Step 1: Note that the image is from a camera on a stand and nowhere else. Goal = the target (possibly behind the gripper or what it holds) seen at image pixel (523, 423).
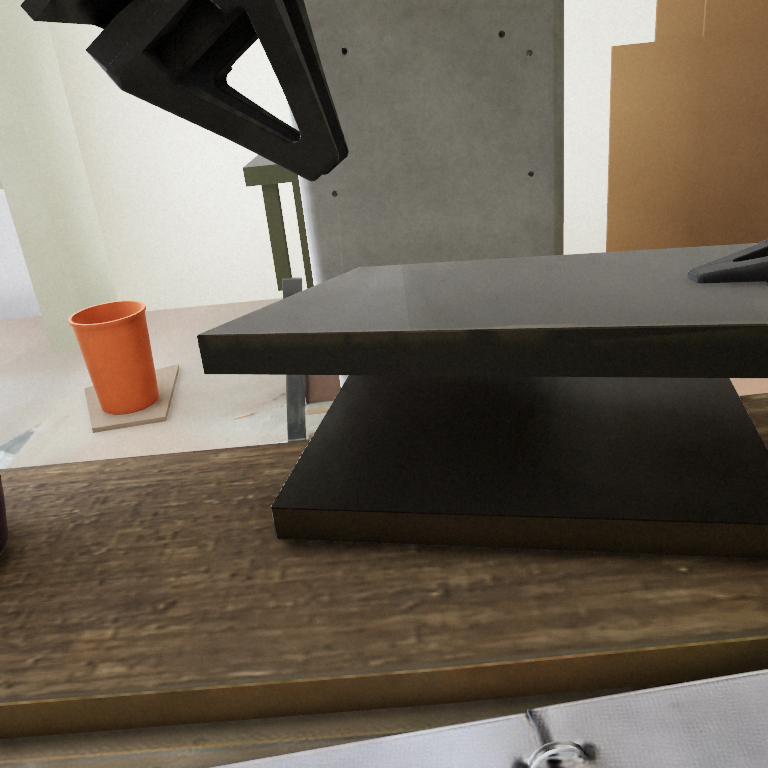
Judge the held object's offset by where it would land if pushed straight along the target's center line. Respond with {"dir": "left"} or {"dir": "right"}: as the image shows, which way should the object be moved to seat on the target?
{"dir": "right"}
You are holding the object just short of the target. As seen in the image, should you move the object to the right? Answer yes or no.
Yes
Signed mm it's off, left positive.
9.0 mm
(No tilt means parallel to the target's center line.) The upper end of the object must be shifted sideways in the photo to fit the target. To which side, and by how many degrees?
Right, 2°
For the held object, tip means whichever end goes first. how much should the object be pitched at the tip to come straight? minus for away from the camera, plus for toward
-7°
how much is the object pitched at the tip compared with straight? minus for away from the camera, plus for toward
+7°
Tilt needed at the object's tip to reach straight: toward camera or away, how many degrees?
Away, 7°
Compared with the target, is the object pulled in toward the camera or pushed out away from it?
Pushed out
